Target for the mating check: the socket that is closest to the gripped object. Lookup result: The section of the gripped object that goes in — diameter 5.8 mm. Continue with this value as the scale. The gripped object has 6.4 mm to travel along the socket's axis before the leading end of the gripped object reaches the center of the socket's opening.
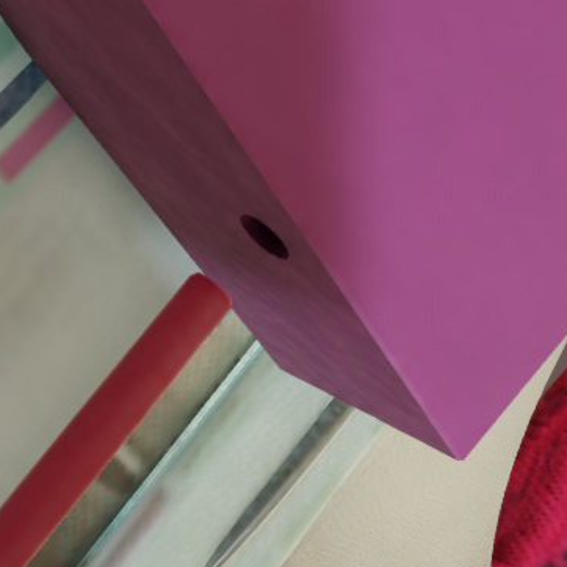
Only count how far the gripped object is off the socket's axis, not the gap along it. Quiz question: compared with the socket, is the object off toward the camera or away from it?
Away from it
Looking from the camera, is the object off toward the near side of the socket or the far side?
Far side
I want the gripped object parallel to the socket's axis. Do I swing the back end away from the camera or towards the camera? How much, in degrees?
towards, 7 degrees
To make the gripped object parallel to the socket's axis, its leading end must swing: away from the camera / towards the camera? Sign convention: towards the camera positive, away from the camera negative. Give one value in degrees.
-7
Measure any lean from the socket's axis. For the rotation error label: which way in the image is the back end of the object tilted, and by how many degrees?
Right, 3°
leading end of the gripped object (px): (215, 286)
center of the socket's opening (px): (264, 236)
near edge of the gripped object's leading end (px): (217, 284)
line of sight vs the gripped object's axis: 84 degrees
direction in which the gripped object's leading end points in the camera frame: [0.63, -0.78, 0.00]
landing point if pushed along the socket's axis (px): (255, 241)
